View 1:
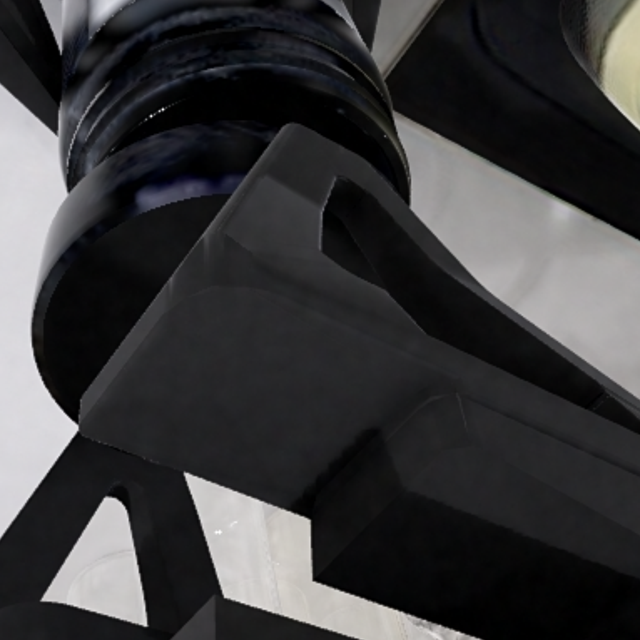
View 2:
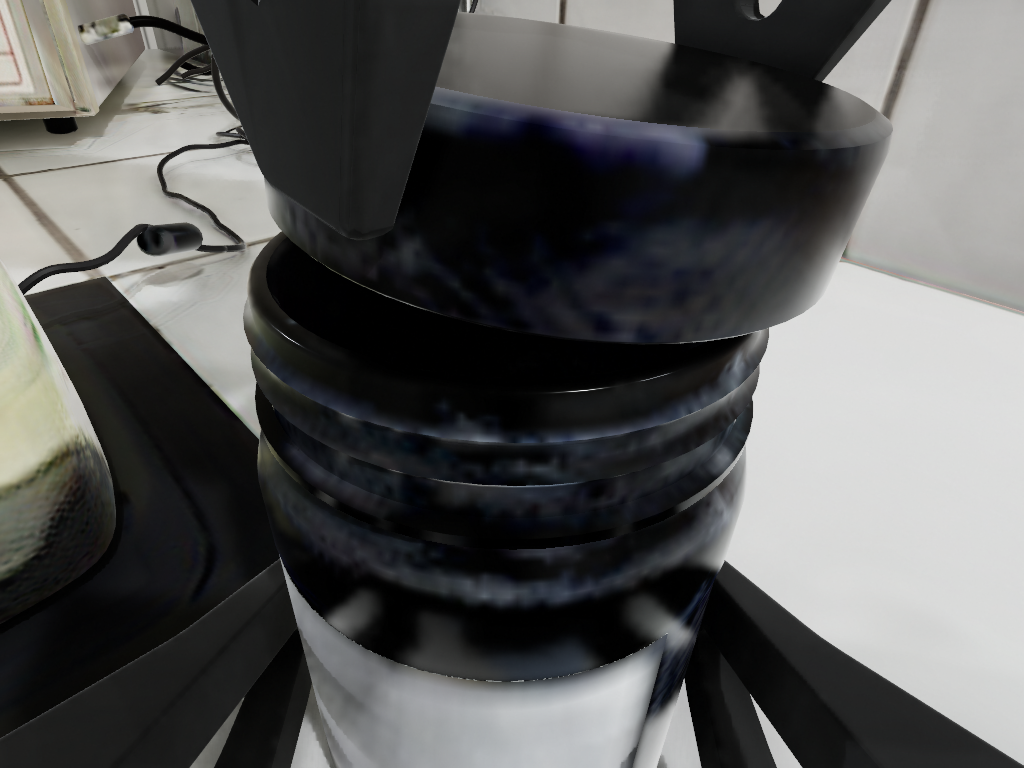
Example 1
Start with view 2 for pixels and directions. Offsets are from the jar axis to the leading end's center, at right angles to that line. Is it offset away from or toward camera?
Away
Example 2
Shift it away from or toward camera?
Toward
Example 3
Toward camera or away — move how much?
7.0 mm toward the camera.
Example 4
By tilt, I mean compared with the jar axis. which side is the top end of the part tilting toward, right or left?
right
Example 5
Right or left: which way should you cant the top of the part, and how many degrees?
Left, 6 degrees
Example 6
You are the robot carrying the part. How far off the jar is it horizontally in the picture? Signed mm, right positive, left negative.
+4.9 mm
